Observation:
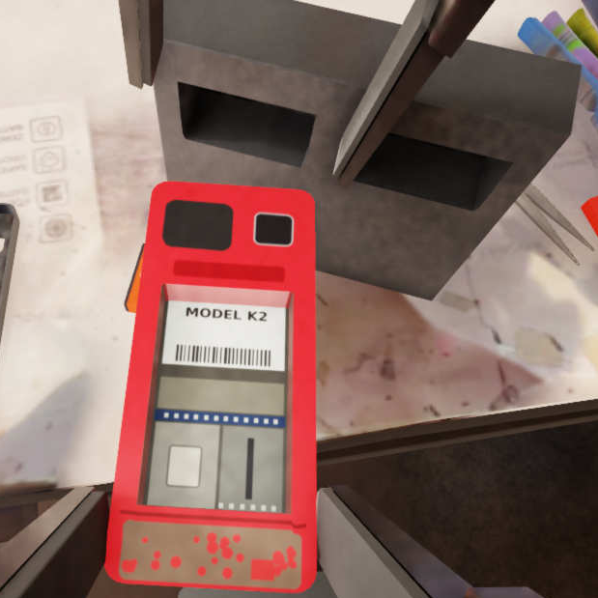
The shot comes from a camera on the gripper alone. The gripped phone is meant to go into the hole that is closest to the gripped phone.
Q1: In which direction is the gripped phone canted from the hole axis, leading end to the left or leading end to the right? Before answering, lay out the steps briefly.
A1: Leading end at (233, 207)
50 mm back along its center line: (224, 350)
If it were straight, that would be at (182, 349)
The difference has a component of 38.1 px to the right
At about 3.65 px/mm, that's 38.1 / 3.65 = 10.4 mm
Its tail end leans asin(10.4 / 50) = 12° that way, so its leading end points to the left
=> Left
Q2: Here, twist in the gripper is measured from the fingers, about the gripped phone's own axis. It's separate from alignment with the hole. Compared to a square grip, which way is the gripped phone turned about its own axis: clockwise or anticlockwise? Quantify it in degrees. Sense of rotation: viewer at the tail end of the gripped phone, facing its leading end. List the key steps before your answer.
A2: Across its leading end, its midline runs from (161, 203) to (304, 212)
Square in the fingers, that would run from (161, 203) to (304, 212)
So it's rolled about 0°
=> 0 degrees
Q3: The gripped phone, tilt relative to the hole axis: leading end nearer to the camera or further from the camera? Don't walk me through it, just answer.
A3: Further
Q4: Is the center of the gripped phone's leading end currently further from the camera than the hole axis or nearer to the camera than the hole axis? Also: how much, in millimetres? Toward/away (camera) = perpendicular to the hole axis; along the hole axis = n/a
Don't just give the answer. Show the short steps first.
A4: Leading end at (233, 207), hole at (244, 127)
Gap along the axis ≈ 54.2 mm
Pushed straight in, it lands at (279, 77)
Its miss has a component of 63.5 px nearer to the camera
Scale that way ≈ 3.48 px/mm
Offset = 63.5 / 3.48 = 18.2 mm
=> 18.2 mm nearer
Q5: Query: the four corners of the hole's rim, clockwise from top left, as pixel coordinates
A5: (177, 81), (315, 114), (304, 168), (182, 138)
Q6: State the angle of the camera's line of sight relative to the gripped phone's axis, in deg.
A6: 37
